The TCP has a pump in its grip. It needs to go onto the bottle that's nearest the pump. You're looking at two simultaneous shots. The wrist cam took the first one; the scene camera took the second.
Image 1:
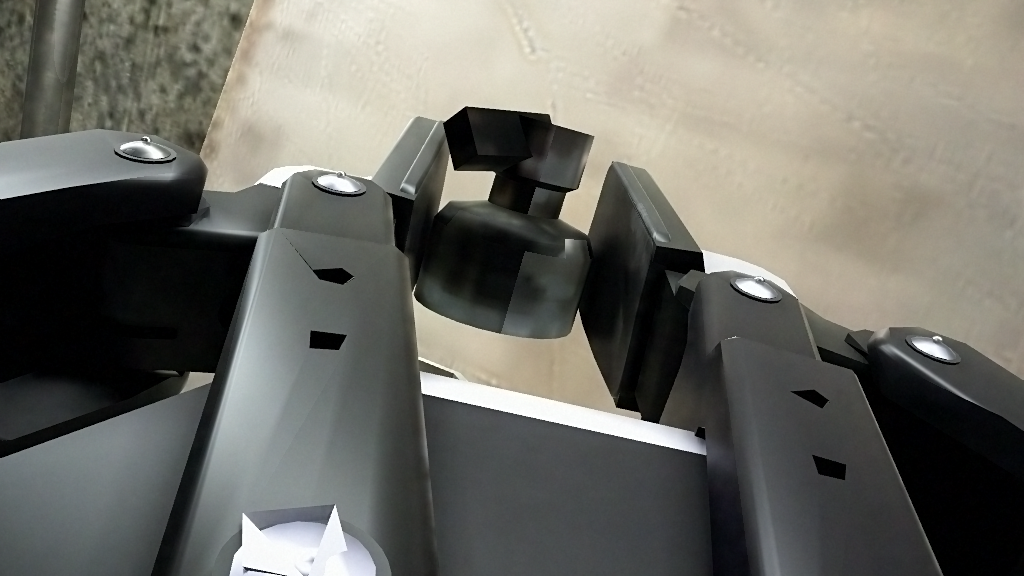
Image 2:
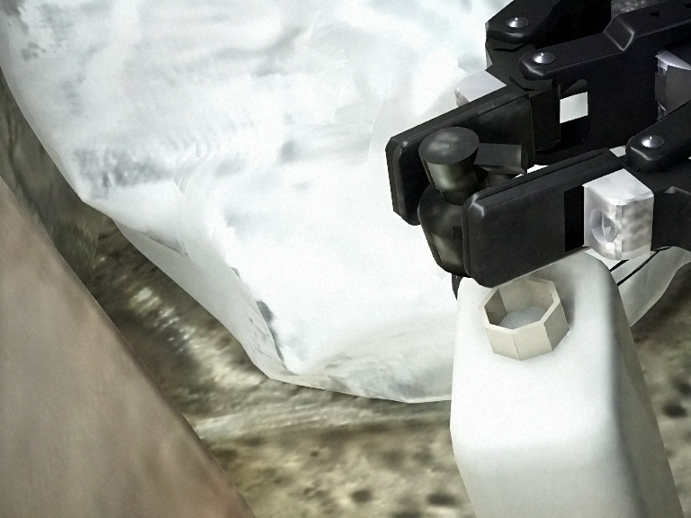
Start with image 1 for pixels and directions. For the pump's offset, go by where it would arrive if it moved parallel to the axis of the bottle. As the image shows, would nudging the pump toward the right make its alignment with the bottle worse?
Yes
